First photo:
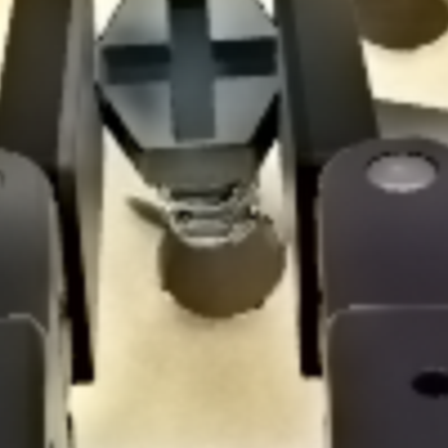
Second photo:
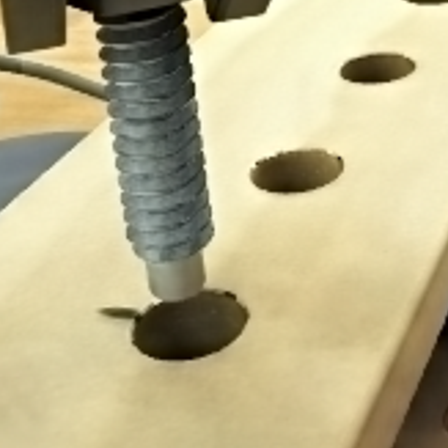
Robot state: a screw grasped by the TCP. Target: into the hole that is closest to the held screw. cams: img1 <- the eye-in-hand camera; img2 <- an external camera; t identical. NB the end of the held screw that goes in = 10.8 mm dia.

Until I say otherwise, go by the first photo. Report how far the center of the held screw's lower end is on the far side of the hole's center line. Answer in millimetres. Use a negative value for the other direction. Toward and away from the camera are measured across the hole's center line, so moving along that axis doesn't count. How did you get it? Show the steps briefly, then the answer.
The first photo: lower end at (213, 222), hole at (219, 258)
The second photo: lower end at (178, 286), hole at (189, 323)
Let g be the gap along the axis, d the offset away from the first photo's camera, and s the offset to the right in the first photo
s ≈ 0.1 mm
In the first photo it looks 4.3 mm out along the axis: 0.3 g + 0.96 d = 4.3
In the second photo it looks 4.6 mm out along the axis: 0.83 g + 0.54 d + 0.13 s = 4.6
Solving: g = 3.3 mm, d = 3.5 mm
Answer: 3.5
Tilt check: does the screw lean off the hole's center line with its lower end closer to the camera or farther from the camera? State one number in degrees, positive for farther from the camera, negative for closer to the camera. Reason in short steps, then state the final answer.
If it were straight, the screw would be seen about 18° from end-on
It's seen about 17° from end-on
Its top leans 18 - 17 = 1° closer to the camera, so its lower end points farther from the camera
Answer: 1
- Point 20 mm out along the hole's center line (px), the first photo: (209, 204)
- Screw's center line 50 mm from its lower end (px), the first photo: (191, 66)
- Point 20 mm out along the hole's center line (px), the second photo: (166, 180)
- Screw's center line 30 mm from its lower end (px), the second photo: (147, 71)
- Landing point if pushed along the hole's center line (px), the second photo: (181, 308)
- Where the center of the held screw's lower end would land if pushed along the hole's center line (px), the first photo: (215, 230)
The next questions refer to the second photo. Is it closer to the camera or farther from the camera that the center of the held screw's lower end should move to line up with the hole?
Closer
